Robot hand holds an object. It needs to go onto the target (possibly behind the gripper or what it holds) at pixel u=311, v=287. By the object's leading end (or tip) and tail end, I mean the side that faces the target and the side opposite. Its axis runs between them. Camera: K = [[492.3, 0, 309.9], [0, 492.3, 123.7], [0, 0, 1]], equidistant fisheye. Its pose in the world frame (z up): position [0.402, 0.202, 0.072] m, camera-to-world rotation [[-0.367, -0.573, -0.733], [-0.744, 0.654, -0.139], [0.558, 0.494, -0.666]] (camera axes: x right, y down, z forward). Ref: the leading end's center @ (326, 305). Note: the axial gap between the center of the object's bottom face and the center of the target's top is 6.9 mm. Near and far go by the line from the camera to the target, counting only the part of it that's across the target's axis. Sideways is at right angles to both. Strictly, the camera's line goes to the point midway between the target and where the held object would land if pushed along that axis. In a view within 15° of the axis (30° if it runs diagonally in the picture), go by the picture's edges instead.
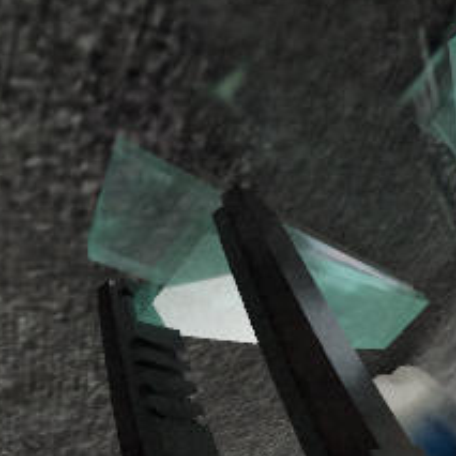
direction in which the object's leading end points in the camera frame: [-0.58, -0.53, 0.62]
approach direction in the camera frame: [-0.56, -0.49, 0.67]
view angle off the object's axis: 69°
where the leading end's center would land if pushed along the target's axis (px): (311, 287)
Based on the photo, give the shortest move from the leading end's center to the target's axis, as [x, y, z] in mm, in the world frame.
[0.1, 0.1, 0.0]
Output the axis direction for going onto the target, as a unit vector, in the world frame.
[0.00, 0.00, -1.00]
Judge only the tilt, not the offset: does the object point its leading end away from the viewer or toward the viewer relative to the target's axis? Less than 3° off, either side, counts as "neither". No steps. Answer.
toward
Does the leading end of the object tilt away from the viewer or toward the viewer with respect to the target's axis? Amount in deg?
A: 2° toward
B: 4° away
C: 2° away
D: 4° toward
D
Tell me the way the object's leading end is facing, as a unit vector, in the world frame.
[0.07, 0.00, -1.00]
